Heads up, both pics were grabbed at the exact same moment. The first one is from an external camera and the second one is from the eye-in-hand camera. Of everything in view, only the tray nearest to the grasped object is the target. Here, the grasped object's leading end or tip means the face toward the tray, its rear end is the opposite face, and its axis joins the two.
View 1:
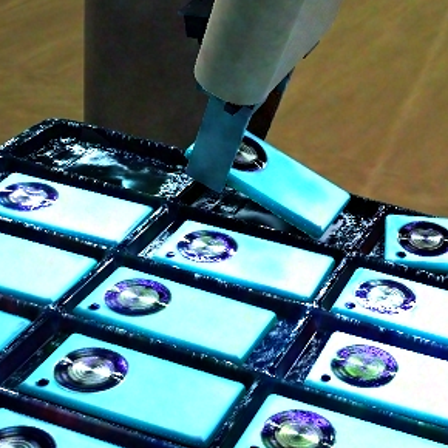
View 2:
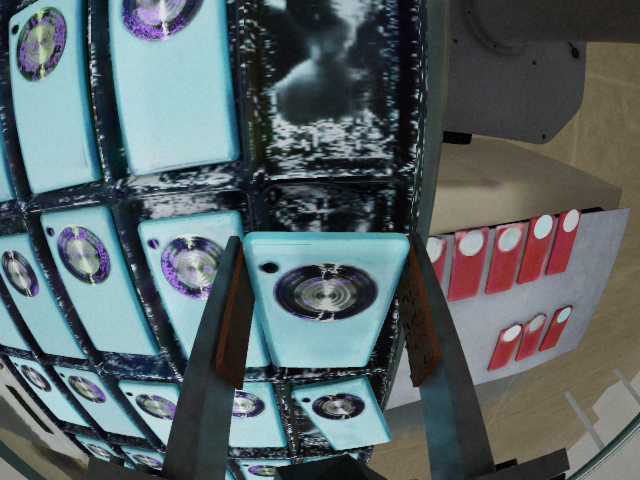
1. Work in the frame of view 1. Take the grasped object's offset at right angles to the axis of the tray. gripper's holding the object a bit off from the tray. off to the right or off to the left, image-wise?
to the left

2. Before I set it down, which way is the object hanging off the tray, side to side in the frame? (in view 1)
Left

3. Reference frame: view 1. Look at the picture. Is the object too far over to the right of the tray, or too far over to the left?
left

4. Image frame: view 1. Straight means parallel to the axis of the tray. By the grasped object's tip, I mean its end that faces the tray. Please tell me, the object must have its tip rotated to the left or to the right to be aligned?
To the right.

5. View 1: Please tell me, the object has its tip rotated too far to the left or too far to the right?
Too far to the left.

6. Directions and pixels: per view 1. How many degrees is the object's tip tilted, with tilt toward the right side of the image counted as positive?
-16°

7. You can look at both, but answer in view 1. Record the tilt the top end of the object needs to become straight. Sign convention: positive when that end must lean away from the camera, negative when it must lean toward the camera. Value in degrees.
11°

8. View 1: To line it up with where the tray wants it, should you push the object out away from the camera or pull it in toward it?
Push out

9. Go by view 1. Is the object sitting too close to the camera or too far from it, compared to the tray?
Too close
